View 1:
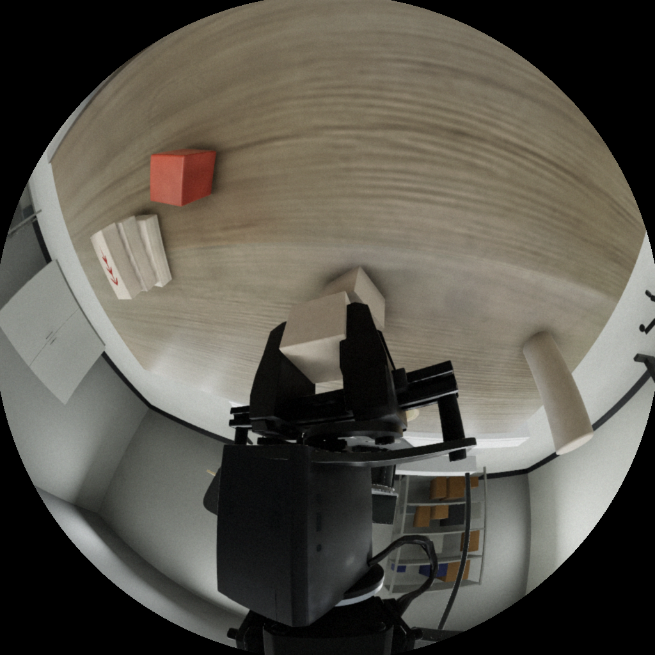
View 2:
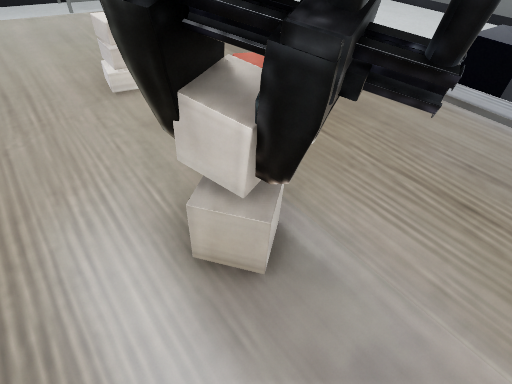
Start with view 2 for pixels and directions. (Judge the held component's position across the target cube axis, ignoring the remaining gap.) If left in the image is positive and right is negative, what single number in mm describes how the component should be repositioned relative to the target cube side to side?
-2.4 mm

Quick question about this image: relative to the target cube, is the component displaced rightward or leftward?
It's displaced leftward.

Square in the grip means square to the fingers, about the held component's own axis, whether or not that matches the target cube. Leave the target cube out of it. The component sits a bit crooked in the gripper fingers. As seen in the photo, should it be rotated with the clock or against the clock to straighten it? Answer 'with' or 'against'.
against

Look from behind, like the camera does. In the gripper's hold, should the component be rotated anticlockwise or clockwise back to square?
It should be rotated anticlockwise by 6.6 degrees.

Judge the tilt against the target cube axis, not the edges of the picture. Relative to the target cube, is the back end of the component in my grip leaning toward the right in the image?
Yes

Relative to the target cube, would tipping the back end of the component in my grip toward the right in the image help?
No

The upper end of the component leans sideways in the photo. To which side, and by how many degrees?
Right, 2.8°

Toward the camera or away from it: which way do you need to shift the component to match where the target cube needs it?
Toward

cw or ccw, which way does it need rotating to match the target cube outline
ccw

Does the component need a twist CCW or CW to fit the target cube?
It needs an 18.7° twist CCW.

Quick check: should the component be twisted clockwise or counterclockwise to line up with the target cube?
counterclockwise

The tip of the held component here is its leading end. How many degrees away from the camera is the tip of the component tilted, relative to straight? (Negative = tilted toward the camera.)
7.4°
